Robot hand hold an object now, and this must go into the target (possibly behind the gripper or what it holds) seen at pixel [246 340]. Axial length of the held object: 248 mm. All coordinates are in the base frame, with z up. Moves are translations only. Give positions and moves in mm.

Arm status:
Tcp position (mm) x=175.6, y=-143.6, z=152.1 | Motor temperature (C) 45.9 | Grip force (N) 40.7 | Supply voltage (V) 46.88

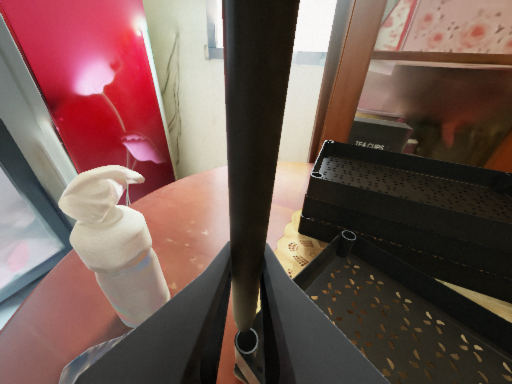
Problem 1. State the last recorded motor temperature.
45.9 C

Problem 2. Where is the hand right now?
x=175.6, y=-143.6, z=152.1
